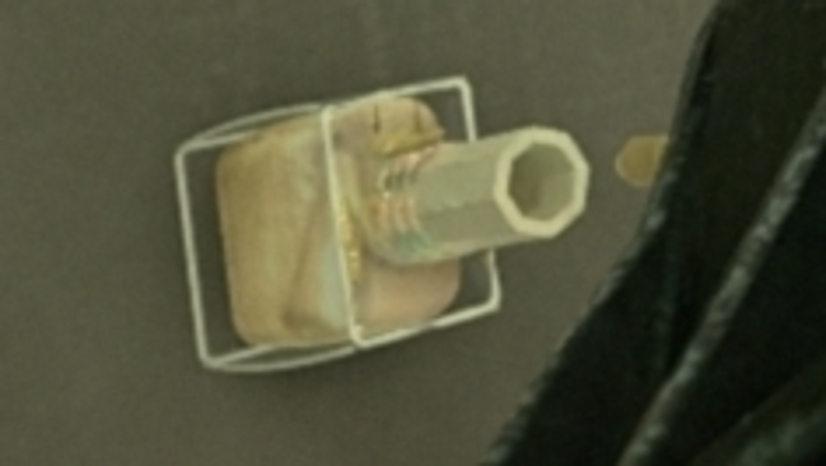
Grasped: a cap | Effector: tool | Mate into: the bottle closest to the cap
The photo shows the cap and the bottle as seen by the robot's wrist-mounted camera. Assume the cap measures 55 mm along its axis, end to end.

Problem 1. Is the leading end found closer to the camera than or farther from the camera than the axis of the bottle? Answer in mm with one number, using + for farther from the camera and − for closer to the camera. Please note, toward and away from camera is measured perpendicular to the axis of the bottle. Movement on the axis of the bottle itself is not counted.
-2.0
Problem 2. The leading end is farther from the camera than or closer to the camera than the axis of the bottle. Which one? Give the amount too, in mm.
2.0 mm closer
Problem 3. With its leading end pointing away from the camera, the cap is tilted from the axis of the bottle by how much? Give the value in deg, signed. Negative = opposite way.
6
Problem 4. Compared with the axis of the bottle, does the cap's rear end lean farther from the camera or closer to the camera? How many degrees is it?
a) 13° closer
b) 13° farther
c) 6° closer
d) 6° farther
c
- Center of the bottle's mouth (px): (542, 181)
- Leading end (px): (625, 165)
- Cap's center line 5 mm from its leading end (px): (649, 159)
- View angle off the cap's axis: 27°
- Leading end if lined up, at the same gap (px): (642, 161)
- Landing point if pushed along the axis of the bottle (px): (524, 185)
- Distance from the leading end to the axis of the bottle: 2.0 mm
